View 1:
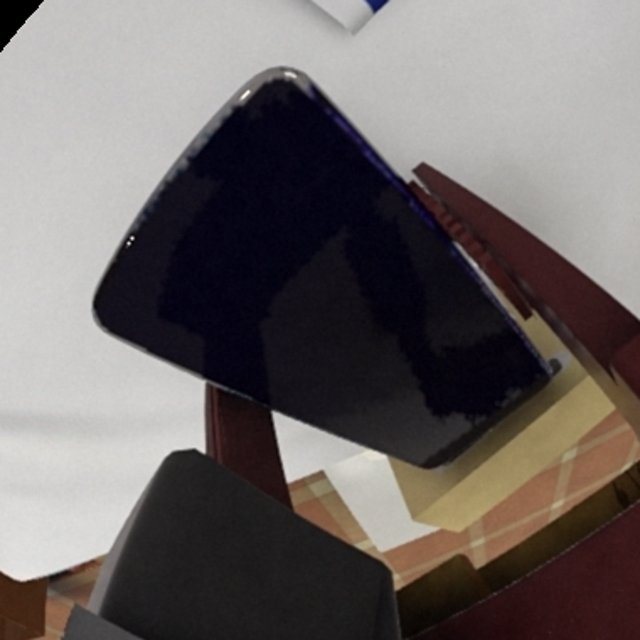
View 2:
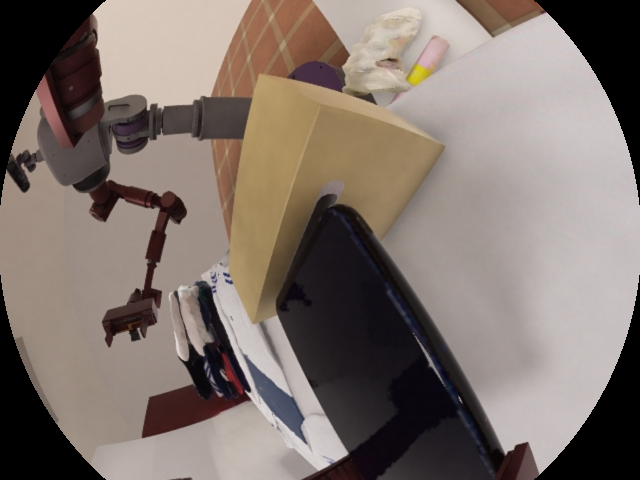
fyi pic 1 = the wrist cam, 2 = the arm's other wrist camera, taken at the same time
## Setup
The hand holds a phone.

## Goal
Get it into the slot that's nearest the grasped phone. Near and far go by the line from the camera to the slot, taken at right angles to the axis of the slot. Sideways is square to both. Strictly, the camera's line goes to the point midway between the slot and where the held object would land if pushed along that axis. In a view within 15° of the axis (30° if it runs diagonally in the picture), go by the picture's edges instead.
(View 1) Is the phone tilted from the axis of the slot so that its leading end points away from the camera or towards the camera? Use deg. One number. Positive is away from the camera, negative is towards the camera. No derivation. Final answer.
6

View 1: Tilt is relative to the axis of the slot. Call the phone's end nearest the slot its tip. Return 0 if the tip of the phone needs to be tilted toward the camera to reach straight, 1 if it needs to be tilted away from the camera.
0

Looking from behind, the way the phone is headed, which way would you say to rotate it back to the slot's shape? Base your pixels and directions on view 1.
Counterclockwise.

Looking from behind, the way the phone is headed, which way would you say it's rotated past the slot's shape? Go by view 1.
Clockwise.

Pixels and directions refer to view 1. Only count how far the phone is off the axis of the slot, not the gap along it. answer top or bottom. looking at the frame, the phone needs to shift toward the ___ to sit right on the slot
top

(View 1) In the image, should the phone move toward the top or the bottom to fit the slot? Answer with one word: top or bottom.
top
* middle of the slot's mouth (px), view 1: (498, 413)
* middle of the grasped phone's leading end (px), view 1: (490, 423)
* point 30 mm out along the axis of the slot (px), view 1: (463, 387)
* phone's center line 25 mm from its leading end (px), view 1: (464, 405)
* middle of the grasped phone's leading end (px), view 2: (299, 262)
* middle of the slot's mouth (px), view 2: (299, 262)
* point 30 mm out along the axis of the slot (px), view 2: (337, 319)
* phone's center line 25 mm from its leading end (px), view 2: (326, 316)
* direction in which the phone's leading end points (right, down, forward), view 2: [-0.44, -0.76, 0.49]
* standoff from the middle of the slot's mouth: 2.9 mm
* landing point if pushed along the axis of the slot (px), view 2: (295, 257)
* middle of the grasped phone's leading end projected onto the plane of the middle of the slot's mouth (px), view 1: (493, 425)
